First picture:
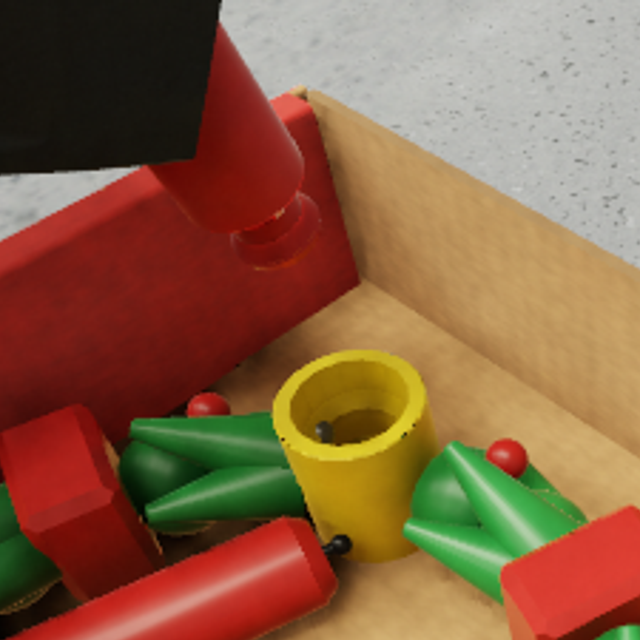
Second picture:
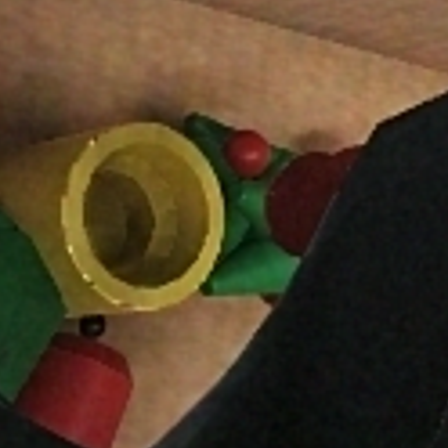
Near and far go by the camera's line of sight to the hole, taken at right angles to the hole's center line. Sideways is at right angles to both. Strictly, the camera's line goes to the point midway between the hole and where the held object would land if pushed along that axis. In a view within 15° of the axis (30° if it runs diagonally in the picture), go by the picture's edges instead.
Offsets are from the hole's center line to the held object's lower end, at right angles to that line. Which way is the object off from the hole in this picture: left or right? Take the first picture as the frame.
left
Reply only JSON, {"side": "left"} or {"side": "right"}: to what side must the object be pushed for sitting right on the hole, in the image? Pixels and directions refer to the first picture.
{"side": "right"}
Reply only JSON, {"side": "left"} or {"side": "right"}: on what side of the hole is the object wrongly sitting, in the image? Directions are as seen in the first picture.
{"side": "left"}
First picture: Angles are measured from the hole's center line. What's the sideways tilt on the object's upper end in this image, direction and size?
Left, 13°
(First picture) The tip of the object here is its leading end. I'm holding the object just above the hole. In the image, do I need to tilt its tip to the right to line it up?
No
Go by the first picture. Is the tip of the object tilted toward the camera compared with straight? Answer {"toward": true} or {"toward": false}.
{"toward": false}
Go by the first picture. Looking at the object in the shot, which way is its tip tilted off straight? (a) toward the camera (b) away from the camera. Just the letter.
b
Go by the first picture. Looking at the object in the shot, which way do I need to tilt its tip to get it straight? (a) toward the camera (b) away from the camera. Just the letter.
a
